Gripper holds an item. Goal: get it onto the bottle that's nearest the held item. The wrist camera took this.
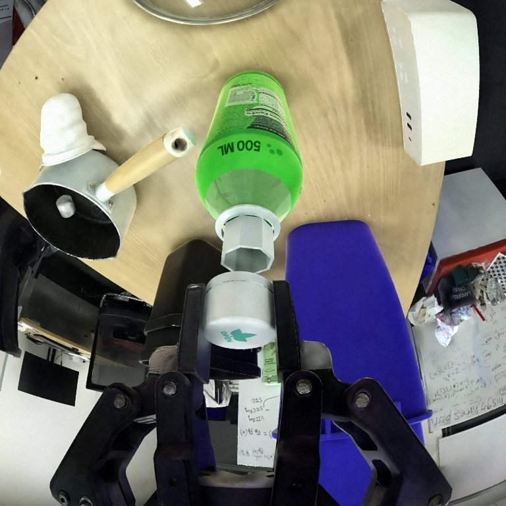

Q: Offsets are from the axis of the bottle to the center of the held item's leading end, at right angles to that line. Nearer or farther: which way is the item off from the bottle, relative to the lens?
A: Farther
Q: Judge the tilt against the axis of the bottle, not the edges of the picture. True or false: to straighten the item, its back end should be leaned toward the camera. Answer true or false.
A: false
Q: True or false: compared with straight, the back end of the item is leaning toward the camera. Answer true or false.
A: true
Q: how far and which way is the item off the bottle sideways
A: 2.3 mm left
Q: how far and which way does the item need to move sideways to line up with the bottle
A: 2.3 mm right
